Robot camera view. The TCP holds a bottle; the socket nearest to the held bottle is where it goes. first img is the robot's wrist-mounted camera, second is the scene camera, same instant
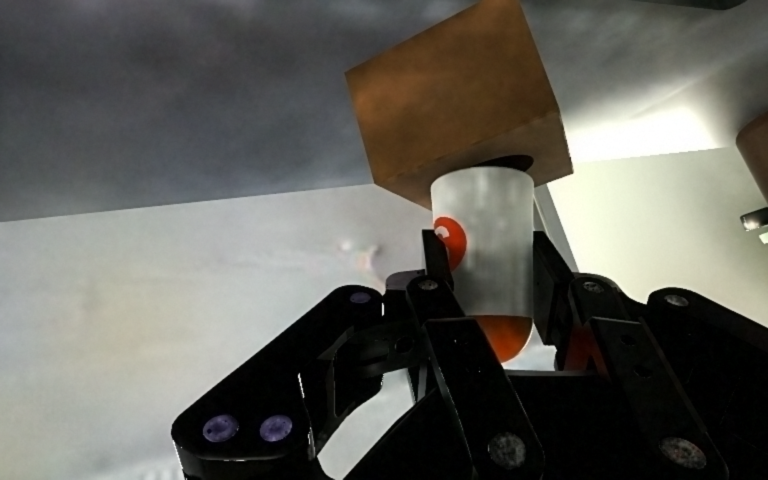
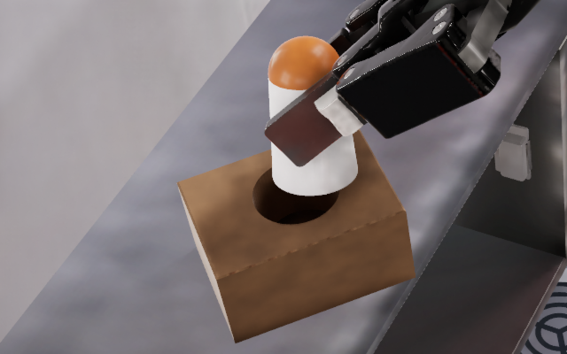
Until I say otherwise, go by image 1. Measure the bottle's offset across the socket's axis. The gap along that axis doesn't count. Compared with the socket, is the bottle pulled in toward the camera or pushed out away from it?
Pulled in

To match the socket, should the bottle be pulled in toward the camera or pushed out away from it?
Pushed out

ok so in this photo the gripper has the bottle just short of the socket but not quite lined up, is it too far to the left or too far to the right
too far to the left

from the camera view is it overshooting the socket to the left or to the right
to the left

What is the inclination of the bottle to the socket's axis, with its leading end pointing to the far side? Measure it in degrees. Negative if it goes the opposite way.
+6

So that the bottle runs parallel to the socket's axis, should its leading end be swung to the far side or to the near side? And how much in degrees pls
Near side, 6 deg

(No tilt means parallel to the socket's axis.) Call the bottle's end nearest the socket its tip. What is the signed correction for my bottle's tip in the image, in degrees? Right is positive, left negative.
-14°
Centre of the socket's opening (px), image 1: [484, 177]
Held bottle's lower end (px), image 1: [481, 185]
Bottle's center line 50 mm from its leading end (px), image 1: [486, 332]
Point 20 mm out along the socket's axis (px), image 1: [501, 228]
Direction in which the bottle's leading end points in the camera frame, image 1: [0.01, -0.97, 0.25]
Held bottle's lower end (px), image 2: [315, 174]
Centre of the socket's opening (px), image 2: [296, 191]
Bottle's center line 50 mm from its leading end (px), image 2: [304, 63]
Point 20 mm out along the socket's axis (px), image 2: [288, 156]
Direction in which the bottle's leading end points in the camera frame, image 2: [0.09, 0.86, 0.51]
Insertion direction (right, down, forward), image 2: [0.16, 0.69, 0.71]
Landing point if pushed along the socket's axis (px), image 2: [317, 182]
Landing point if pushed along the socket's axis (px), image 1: [476, 172]

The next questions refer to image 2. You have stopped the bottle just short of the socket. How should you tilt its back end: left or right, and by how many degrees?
Left, 5°
